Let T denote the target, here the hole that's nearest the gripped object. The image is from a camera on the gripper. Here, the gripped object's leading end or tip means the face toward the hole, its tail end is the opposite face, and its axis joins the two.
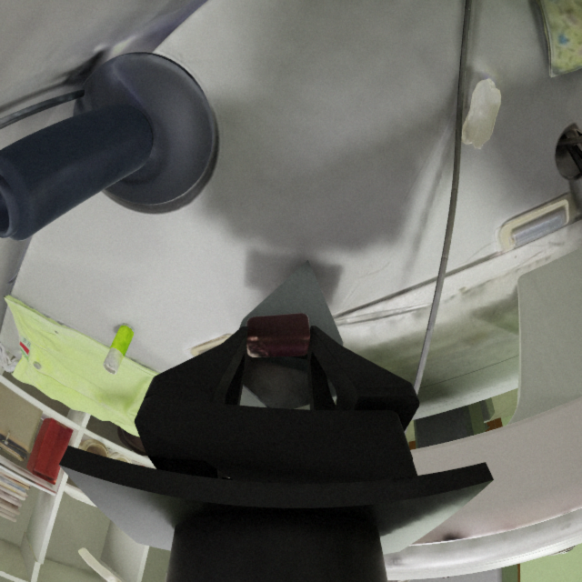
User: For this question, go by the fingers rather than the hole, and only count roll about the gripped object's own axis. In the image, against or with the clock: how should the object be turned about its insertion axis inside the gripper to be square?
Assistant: with the clock

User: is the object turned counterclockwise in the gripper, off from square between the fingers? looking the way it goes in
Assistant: yes
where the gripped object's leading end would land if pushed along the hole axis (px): (276, 350)

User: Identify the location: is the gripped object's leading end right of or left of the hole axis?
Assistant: left

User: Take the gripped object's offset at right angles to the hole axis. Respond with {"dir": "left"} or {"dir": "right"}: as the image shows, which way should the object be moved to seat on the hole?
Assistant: {"dir": "right"}
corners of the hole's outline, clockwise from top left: (261, 336), (319, 350), (316, 374), (254, 360)
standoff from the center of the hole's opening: 4.5 mm

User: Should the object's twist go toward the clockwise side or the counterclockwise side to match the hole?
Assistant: clockwise

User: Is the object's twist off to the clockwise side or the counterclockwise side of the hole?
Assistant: counterclockwise
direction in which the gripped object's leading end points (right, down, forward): [0.03, 0.60, 0.80]

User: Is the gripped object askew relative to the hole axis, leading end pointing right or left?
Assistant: right

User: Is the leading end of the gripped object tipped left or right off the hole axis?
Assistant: right

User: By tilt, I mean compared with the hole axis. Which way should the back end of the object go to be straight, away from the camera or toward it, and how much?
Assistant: Away from the camera, 10 degrees.

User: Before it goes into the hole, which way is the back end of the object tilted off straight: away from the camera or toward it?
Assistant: The back end is tilted 10° toward the camera.
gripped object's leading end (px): (277, 346)
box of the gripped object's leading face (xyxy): [248, 333, 307, 359]

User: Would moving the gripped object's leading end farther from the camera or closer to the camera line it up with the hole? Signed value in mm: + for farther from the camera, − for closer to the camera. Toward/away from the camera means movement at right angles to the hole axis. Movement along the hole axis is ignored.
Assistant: -1.0

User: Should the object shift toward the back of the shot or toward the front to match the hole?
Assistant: Toward the front
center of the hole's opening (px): (287, 355)

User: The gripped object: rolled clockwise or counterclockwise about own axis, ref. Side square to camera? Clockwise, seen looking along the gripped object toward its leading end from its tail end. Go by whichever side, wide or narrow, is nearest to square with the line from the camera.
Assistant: clockwise
